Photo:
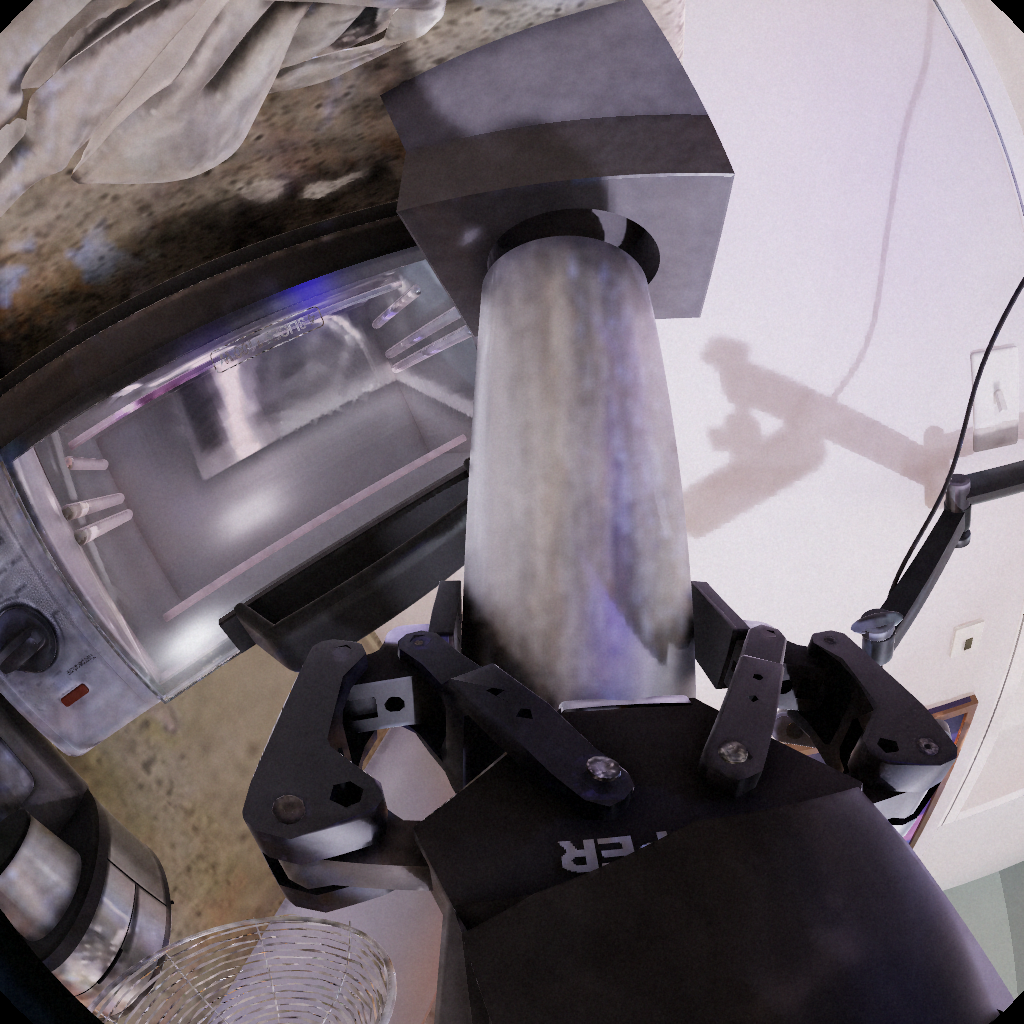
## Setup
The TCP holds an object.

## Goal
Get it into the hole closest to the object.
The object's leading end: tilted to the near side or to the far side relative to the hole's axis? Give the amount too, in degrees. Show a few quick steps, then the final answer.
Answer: Leading end at x=564, y=292
50 mm back along its center line: x=570, y=393
If it were straight, that would be at x=573, y=398
The difference has a component of 4.5 px to the near side
At about 0.99 px/mm, that's 4.5 / 0.99 = 4.5 mm
Its back end leans asin(4.5 / 50) = 5° that way, so its leading end points to the far side
Answer: Far side, 5°
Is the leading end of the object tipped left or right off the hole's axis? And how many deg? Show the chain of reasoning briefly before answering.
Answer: Leading end at x=564, y=292
50 mm back along its center line: x=570, y=393
If it were straight, that would be at x=573, y=398
The difference has a component of 1.6 px left
At about 2.61 px/mm, that's 1.6 / 2.61 = 0.6 mm
Its back end leans asin(0.6 / 50) = 1° that way, so its leading end points right
Answer: Right, 1°
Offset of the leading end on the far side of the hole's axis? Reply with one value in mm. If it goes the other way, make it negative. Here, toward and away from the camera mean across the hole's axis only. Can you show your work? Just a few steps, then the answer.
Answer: Leading end at x=564, y=292, hole at x=574, y=267
Gap along the axis ≈ 8.1 mm
Pushed straight in, it lands at x=563, y=277
Its miss has a component of 9.9 px to the far side
Scale that way ≈ 1.36 px/mm
Offset = 9.9 / 1.36 = 7.3 mm
Answer: 7.3
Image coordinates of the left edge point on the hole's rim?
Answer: x=488, y=275
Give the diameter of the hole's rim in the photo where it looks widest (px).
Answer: 173 px
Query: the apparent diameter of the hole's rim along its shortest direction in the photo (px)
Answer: 102 px
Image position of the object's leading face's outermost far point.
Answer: x=569, y=337
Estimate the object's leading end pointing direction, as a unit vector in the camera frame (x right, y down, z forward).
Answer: [0.00, -0.97, 0.24]
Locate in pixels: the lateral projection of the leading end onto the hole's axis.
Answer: x=575, y=282
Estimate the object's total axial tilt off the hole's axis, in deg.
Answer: 5°
